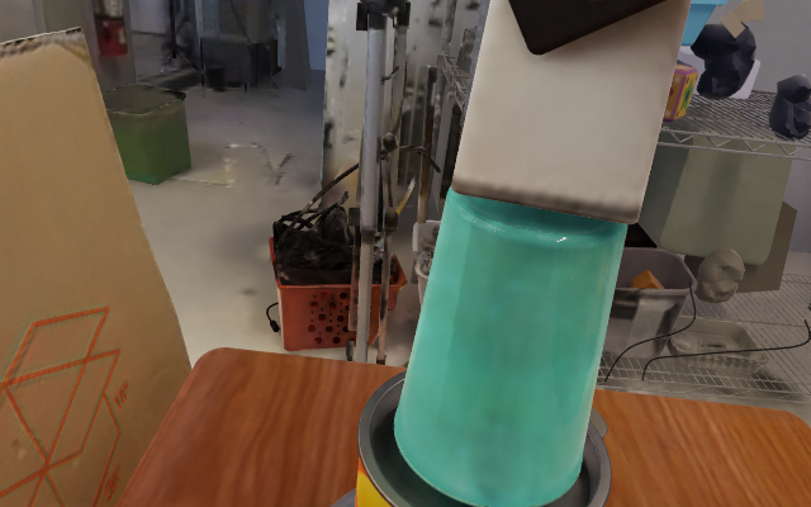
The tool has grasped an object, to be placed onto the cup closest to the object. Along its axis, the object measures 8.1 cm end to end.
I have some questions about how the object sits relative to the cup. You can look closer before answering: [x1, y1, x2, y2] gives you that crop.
[360, 0, 730, 370]
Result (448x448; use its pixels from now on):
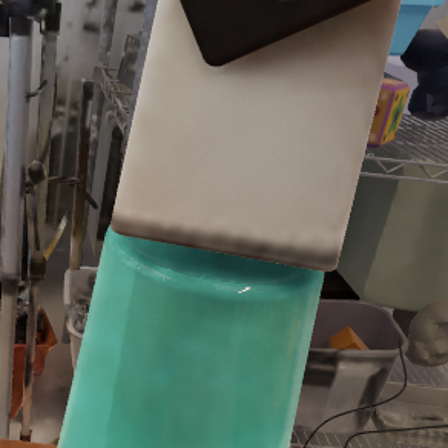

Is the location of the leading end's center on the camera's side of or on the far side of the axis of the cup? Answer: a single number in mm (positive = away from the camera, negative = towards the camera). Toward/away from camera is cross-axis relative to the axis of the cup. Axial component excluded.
0

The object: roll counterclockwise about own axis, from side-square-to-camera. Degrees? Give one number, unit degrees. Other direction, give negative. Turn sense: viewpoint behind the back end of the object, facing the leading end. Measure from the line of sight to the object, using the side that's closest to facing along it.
+3.7

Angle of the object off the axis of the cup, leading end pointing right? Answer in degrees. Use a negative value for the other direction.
-0.6
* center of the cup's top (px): [214, 240]
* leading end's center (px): [221, 215]
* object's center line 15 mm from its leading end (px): [240, 130]
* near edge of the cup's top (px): [205, 283]
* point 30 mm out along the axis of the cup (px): [252, 65]
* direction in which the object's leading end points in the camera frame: [-0.11, 0.87, 0.48]

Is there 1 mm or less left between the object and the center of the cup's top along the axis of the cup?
no
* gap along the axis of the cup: 5 mm
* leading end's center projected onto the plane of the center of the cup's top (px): [216, 240]
